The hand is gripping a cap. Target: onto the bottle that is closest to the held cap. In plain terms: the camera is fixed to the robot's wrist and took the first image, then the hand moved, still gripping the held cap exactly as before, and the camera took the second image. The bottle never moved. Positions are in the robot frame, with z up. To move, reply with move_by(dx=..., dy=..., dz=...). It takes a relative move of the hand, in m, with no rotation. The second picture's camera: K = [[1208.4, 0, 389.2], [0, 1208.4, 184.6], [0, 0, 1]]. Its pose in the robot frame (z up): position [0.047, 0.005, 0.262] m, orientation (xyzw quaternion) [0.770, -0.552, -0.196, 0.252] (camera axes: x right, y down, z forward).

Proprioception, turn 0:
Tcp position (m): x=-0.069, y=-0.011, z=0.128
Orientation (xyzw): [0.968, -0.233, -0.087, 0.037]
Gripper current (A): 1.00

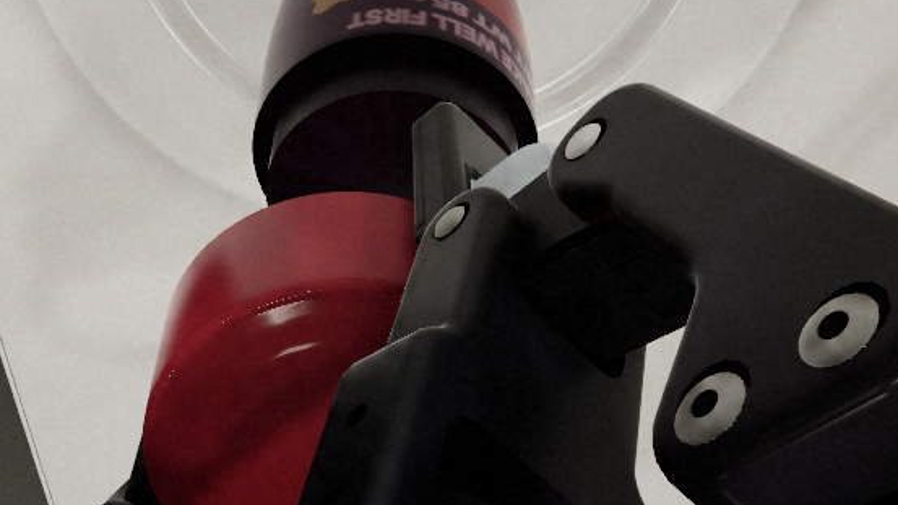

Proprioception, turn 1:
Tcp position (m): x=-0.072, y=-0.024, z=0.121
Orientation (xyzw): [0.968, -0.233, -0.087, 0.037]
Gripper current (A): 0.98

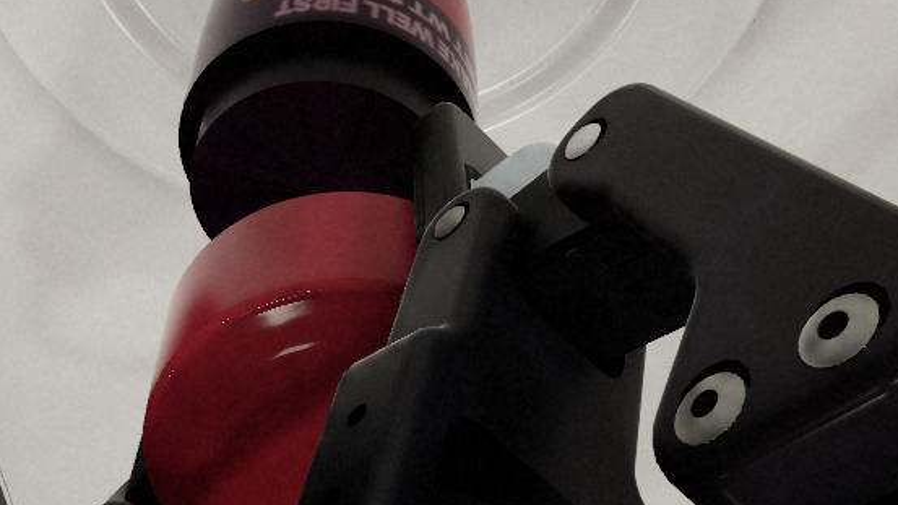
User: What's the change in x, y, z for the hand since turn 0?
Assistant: x=-0.003, y=-0.013, z=-0.007
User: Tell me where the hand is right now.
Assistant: x=-0.072, y=-0.024, z=0.121
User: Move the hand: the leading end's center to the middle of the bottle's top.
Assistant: move_by(dx=0.001, dy=0.006, dz=-0.031)
